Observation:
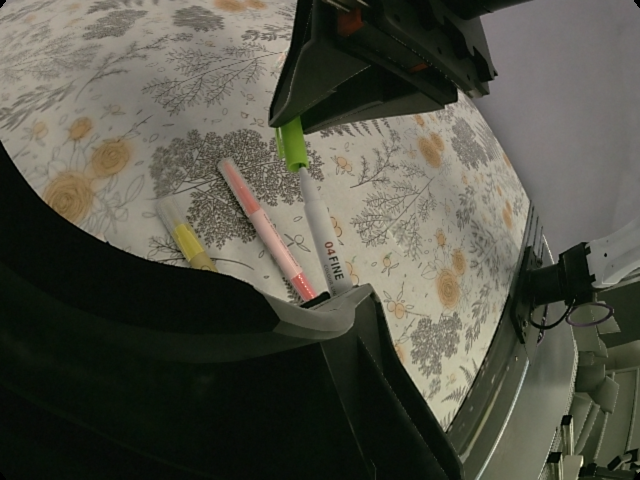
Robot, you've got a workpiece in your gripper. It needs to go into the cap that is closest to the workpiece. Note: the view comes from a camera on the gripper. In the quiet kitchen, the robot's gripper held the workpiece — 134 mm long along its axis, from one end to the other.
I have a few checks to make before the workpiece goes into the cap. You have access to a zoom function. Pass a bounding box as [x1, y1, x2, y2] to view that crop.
[240, 130, 340, 230]
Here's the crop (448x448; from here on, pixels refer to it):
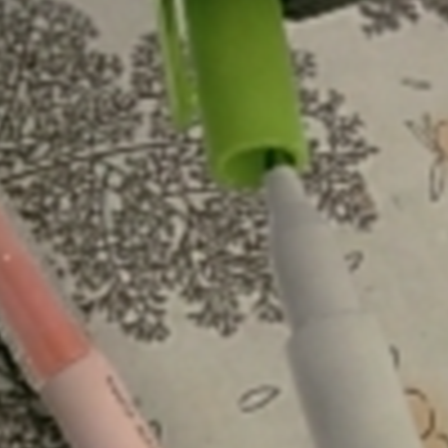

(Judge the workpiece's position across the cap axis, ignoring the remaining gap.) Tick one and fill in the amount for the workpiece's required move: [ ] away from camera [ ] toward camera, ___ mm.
Away from camera, 4.4 mm

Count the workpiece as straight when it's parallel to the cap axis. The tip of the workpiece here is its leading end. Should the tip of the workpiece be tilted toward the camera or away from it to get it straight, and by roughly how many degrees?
Toward the camera, 4°

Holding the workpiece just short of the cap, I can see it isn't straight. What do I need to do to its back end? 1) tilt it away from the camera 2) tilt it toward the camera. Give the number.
1

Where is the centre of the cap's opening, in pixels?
(259, 166)

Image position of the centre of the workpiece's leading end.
(270, 148)

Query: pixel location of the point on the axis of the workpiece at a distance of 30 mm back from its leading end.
(349, 392)

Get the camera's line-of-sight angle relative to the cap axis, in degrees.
61°

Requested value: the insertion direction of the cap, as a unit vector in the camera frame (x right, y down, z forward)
[-0.18, -0.96, 0.23]

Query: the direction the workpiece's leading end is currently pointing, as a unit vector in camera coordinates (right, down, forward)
[-0.29, -0.91, 0.28]

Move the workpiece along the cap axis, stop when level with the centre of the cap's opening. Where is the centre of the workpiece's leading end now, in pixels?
(269, 144)

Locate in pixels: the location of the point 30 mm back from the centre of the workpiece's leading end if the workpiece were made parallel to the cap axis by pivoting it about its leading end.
(316, 406)

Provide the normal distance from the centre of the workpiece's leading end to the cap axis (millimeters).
4.6 mm
